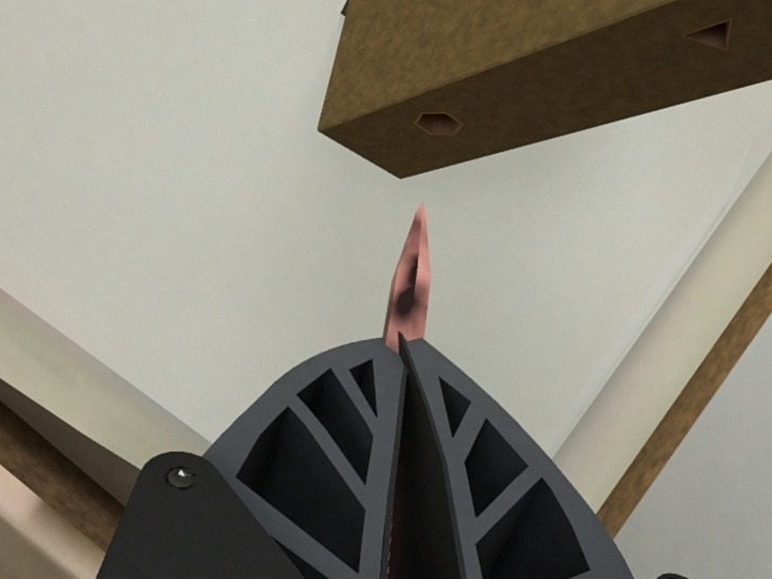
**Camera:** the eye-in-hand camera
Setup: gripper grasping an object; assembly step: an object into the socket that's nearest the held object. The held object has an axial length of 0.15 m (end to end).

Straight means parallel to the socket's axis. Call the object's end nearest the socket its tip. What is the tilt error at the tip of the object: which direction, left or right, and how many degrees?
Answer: Left, 2°

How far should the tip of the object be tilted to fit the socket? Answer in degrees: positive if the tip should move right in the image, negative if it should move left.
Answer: +2°

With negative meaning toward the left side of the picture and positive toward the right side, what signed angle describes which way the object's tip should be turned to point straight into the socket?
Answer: +2°

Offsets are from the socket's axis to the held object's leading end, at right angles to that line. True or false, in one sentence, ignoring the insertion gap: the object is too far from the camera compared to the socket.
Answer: False, it is not too far from the camera.

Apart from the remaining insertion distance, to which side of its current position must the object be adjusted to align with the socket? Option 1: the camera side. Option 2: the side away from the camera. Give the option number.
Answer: 2

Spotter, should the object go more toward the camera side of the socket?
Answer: No

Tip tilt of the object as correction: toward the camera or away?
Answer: As correction, the tip should be tilted 22° toward the camera.
